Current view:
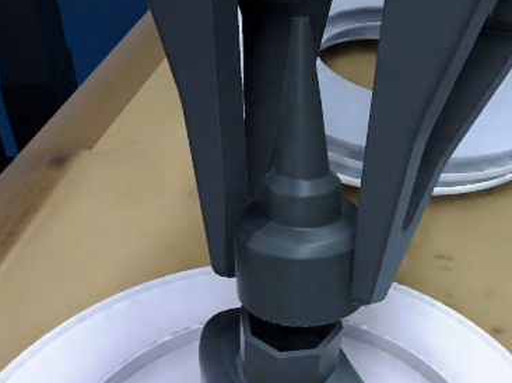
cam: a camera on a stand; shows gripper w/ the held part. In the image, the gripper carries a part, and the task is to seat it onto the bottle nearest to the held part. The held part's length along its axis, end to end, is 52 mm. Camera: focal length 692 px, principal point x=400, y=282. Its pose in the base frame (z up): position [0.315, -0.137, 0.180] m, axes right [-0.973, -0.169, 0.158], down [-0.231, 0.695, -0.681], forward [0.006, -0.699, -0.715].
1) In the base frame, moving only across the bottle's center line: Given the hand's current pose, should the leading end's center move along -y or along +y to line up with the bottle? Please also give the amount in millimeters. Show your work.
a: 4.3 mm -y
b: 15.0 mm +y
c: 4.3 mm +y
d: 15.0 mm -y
Move right ≈ -1.9 mm, along [-0.98, -0.21, 0.00]
Move to the far side ≈ -4.0 mm, along [0.21, -0.98, 0.00]
y: -1.9 × -0.21 + -4.0 × -0.98 = 4.3 mm
Answer: c
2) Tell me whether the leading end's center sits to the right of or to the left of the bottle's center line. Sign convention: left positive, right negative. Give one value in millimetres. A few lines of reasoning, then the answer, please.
Leading end at x=303, y=289, bottle at x=291, y=317
Gap along the axis ≈ 4.2 mm
Pushed straight on, it lands at x=302, y=303
Its miss has a component of 9.6 px right
Scale that way ≈ 4.98 px/mm
Offset = 9.6 / 4.98 = 1.9 mm
Answer: -1.9
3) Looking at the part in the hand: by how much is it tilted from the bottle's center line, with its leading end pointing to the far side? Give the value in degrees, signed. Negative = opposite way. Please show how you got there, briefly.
If it were straight, the part would be seen about 43° from end-on
It's seen about 58° from end-on
Its tail end leans 58 - 43 = 15° to the far side, so its leading end points to the near side
Answer: -15
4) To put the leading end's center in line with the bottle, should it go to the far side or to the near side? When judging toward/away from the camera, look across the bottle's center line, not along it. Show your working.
Leading end at x=303, y=289, bottle at x=291, y=317
Gap along the axis ≈ 4.2 mm
Pushed straight on, it lands at x=302, y=303
Its miss has a component of 14.8 px to the far side
Scale that way ≈ 3.73 px/mm
Offset = 14.8 / 3.73 = 4.0 mm
Answer: near side
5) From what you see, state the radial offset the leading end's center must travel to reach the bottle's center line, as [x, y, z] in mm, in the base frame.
[1.0, 4.3, 0.0]
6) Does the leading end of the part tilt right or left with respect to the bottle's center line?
right
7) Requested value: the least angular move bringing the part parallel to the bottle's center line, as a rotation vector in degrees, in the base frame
[-14, -8, 0]
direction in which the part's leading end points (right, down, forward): [-0.07, 0.85, 0.52]
